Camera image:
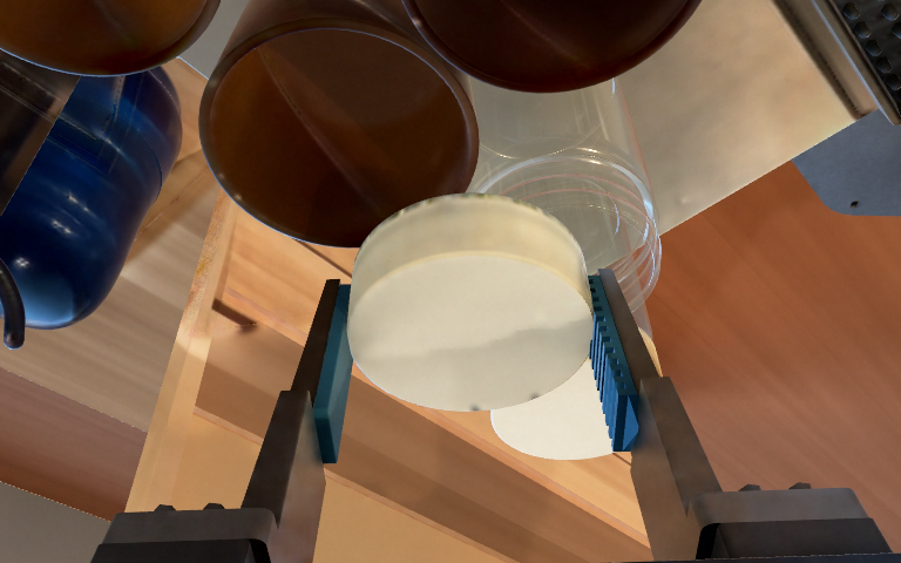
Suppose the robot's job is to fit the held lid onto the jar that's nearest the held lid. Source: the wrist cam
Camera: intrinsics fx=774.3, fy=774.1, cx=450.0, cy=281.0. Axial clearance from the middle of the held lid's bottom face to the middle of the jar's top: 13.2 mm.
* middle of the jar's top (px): (563, 277)
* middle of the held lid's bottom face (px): (468, 281)
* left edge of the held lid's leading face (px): (355, 293)
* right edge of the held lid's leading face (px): (585, 269)
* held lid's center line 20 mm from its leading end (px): (471, 340)
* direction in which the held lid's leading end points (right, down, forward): [-0.02, -0.72, 0.69]
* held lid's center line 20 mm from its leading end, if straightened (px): (471, 340)
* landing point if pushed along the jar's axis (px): (467, 247)
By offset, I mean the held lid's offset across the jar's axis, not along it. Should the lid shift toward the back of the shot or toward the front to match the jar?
Toward the back
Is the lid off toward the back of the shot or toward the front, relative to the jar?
Toward the front
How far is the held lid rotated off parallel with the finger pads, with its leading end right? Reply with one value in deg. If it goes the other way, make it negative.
0
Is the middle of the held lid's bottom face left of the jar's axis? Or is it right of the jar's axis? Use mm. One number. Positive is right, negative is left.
-26
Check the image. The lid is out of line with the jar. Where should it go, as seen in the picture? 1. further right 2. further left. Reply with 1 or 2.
1
